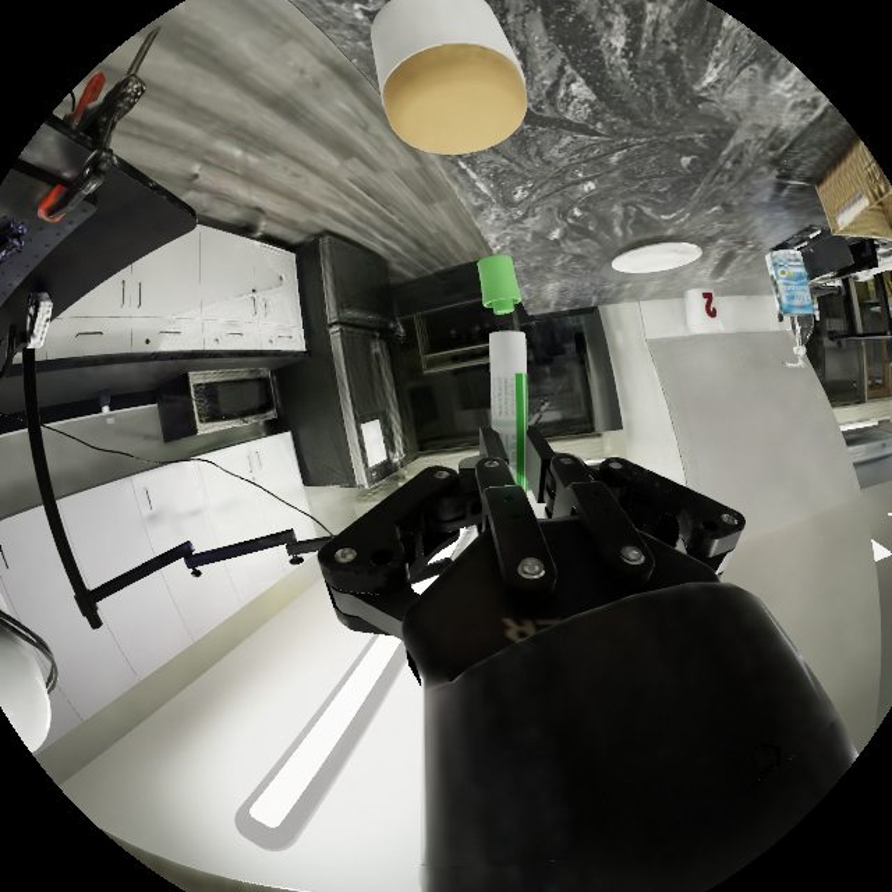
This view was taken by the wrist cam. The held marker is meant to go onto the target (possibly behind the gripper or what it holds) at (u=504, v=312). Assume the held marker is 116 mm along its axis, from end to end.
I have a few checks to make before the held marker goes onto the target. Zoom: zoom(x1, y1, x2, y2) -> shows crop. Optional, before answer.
zoom(460, 270, 600, 410)
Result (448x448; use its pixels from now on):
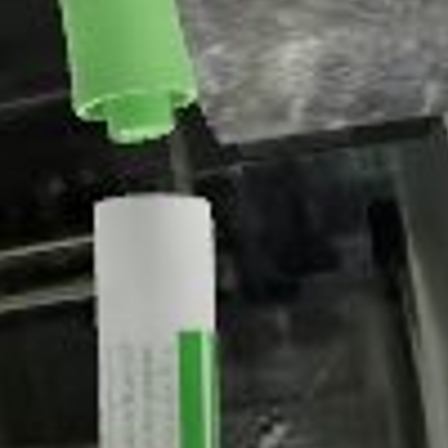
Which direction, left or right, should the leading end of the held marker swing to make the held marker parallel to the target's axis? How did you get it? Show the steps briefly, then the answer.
Leading end at (152, 202)
30 mm back along its center line: (159, 407)
If it were straight, that would be at (184, 405)
The difference has a component of 25.5 px left
At about 6.84 px/mm, that's 25.5 / 6.84 = 3.7 mm
Its back end leans asin(3.7 / 30) = 7° that way, so its leading end points right
Answer: left
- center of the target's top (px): (142, 134)
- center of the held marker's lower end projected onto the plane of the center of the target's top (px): (138, 129)
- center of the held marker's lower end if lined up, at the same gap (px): (155, 206)
